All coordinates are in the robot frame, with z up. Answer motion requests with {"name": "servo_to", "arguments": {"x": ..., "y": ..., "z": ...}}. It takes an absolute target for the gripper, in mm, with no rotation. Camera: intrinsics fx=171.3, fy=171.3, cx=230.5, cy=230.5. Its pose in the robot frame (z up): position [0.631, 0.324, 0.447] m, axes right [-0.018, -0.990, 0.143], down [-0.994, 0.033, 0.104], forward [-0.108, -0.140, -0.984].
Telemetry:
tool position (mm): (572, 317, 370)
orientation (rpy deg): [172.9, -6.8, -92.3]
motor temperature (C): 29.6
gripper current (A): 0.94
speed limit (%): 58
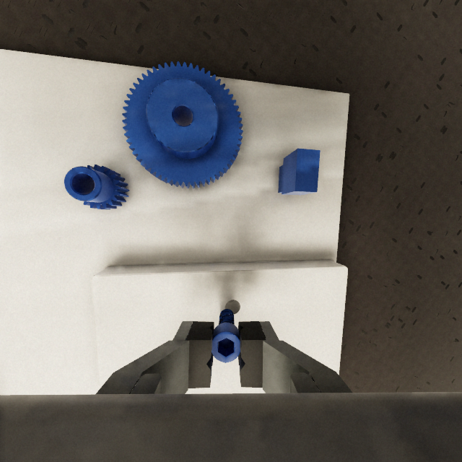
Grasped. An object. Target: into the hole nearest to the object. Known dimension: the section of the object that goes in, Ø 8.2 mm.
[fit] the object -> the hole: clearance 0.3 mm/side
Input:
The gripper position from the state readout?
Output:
(572, 317, 370)

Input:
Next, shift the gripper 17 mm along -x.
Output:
{"name": "servo_to", "arguments": {"x": 555, "y": 317, "z": 370}}

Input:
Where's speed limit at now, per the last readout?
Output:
58%
